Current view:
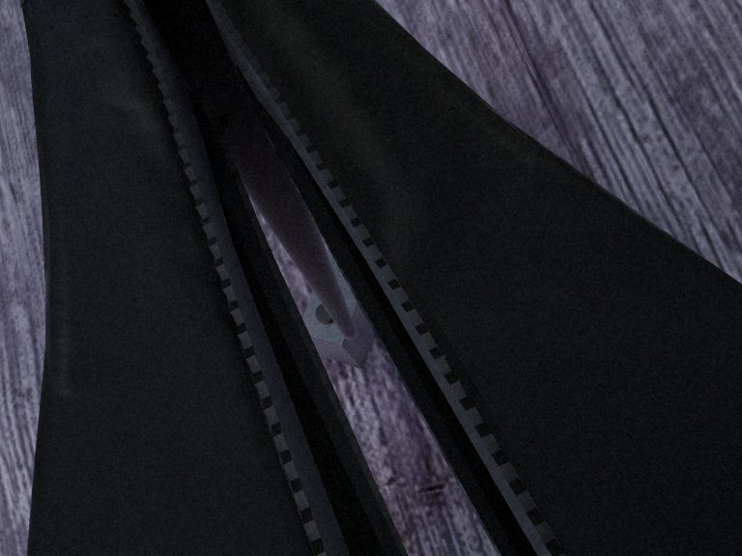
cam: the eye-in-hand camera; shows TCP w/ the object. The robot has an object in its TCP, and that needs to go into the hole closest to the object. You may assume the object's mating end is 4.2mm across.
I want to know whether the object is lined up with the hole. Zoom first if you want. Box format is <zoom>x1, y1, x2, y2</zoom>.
<zoom>300, 270, 410, 380</zoom>
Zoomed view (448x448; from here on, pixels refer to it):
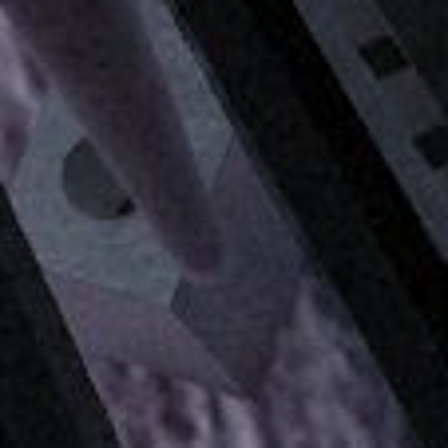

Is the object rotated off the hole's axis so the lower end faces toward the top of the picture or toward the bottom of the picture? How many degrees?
6 deg up

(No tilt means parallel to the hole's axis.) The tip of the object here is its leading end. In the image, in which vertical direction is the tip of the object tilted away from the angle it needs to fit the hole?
Up

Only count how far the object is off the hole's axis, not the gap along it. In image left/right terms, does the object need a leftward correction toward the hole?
Yes

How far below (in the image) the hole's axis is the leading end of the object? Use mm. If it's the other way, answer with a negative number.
7.3

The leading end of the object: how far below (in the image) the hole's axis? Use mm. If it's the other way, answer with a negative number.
7.3

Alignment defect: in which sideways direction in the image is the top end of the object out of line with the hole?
Right

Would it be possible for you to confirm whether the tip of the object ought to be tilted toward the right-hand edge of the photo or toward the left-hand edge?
It ought to be tilted toward the right-hand edge.

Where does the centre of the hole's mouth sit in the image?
(107, 174)

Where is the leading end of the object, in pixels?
(207, 264)

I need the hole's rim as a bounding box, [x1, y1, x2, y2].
[61, 129, 154, 219]

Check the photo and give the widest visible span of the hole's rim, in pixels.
95

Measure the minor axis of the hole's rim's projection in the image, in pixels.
89

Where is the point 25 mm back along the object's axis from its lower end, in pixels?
(178, 208)

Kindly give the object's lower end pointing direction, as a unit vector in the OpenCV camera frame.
[0.05, 0.21, 0.98]

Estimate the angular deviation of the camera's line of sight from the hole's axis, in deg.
20

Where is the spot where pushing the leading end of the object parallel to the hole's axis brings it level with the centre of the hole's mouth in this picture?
(209, 265)

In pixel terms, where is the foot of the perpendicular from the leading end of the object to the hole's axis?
(105, 172)
